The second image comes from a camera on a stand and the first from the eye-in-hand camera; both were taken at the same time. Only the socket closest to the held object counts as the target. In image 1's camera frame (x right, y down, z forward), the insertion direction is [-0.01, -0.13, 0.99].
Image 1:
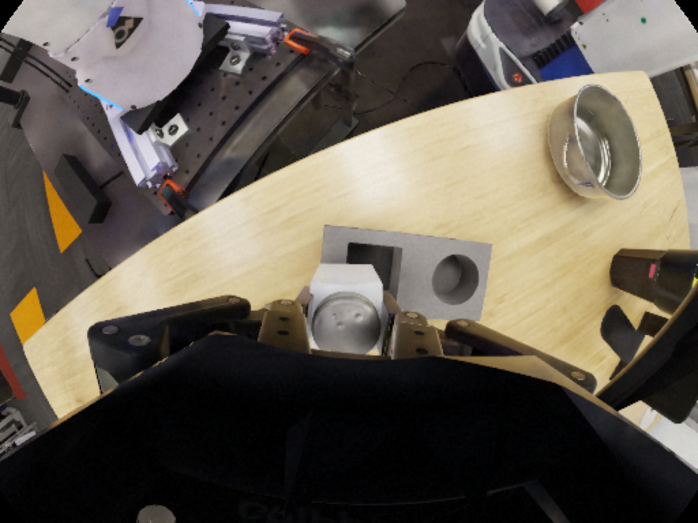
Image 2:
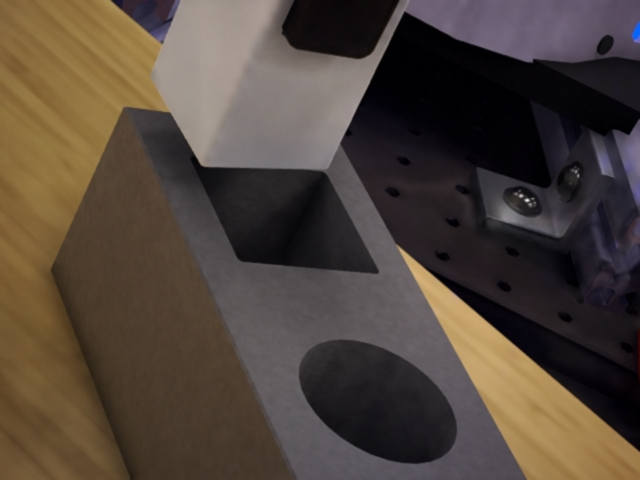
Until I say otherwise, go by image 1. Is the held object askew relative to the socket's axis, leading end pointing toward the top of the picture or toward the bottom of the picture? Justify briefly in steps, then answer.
Leading end at (345, 290)
50 mm back along its center line: (345, 317)
If it were straight, that would be at (345, 313)
The difference has a component of 3.9 px toward the bottom of the picture
At about 1.98 px/mm, that's 3.9 / 1.98 = 2.0 mm
Its rear end leans asin(2.0 / 50) = 2° that way, so its leading end points toward the top of the picture
Answer: up
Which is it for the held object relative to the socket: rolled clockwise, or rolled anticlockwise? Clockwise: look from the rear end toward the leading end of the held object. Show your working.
Across its leading end, its midline runs from (319, 289) to (371, 290)
Matched to the socket, that would run from (319, 287) to (371, 292)
So it's rolled about 5° anticlockwise
Answer: anticlockwise
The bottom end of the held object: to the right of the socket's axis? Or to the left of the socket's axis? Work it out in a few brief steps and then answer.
Leading end at (345, 290), socket at (372, 272)
Gap along the axis ≈ 11.7 mm
Pushed straight in, it lands at (345, 286)
Its miss has a component of 27.4 px to the left
Scale that way ≈ 1.46 px/mm
Offset = 27.4 / 1.46 = 18.8 mm
Answer: left
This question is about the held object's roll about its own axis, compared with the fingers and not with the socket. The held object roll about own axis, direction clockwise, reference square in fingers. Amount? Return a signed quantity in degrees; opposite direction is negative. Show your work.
Across its leading end, its midline runs from (319, 289) to (371, 290)
Square in the fingers, that would run from (319, 286) to (371, 293)
So it's rolled about 6° anticlockwise
Answer: -6
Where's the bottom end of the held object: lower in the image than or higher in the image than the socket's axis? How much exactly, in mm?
lower, 9.4 mm
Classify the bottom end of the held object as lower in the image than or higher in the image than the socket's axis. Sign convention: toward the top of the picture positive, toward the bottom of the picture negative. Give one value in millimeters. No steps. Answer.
-9.4
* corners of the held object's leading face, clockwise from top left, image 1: (319, 263), (372, 264), (370, 315), (319, 314)
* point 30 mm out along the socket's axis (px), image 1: (377, 281)
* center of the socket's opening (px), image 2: (284, 214)
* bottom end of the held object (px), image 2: (237, 123)
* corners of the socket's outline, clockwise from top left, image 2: (188, 155), (325, 171), (380, 274), (238, 261)
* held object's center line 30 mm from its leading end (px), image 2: (283, 21)
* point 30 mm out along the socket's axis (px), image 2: (335, 115)
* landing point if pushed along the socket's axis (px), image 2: (219, 161)
